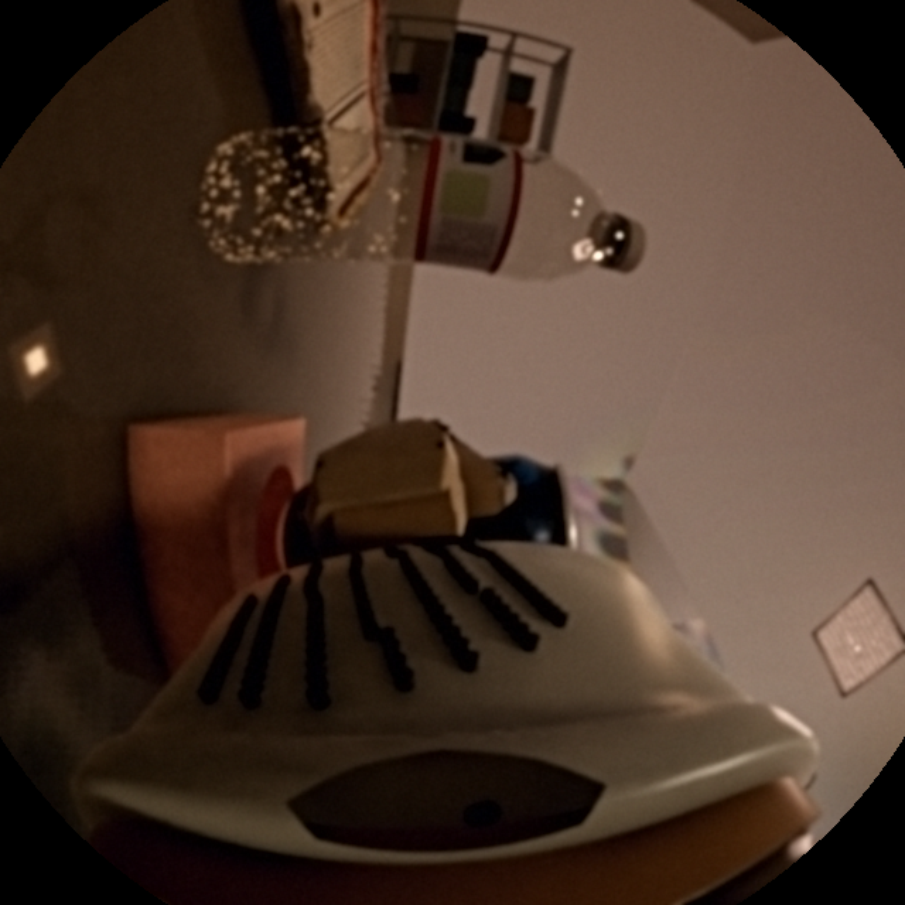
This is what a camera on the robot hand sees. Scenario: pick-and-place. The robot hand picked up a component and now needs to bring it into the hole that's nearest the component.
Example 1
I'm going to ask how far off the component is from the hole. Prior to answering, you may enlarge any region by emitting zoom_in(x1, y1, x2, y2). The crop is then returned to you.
zoom_in(130, 355, 680, 905)
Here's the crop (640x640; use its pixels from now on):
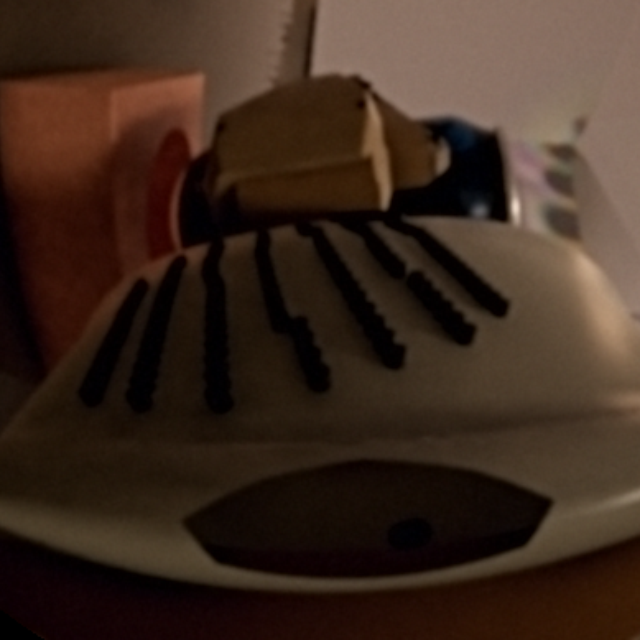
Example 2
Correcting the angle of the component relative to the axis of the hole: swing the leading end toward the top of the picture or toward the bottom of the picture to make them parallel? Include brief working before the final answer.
Leading end at [210, 218]
50 mm back along its center line: [316, 216]
If it were straight, that would be at [325, 227]
The difference has a component of 10.6 px toward the top of the picture
At about 2.45 px/mm, that's 10.6 / 2.45 = 4.3 mm
Its rear end leans asin(4.3 / 50) = 5° that way, so its leading end points toward the bottom of the picture
So: up
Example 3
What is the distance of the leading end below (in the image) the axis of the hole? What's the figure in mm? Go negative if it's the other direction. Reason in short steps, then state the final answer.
Leading end at [210, 218], hole at [173, 206]
Gap along the axis ≈ 15.8 mm
Pushed straight in, it lands at [175, 215]
Its miss has a component of 8.0 px toward the bottom of the picture
Scale that way ≈ 2.31 px/mm
Offset = 8.0 / 2.31 = 3.5 mm
So: 3.5
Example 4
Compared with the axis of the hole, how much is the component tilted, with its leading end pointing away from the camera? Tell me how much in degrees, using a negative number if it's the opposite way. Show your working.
If it were straight, the component would be seen about 78° from end-on
It's seen about 54° from end-on
Its rear end leans 78 - 54 = 24° nearer to the camera, so its leading end points further from the camera
So: 24
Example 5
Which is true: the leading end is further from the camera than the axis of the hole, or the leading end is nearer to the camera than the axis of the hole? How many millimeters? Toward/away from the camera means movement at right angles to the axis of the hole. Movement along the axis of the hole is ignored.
Can't tell exactly from this view: probably between 4.0 mm nearer and 7.0 mm further. I'd look again from closer, or from another side.
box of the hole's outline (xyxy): [146, 127, 194, 286]
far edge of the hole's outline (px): [193, 209]
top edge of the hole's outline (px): [182, 128]
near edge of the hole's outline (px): [146, 202]
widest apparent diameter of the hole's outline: 160 px
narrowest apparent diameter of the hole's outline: 47 px
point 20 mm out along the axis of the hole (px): [218, 211]
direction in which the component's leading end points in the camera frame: [-0.97, 0.12, 0.23]
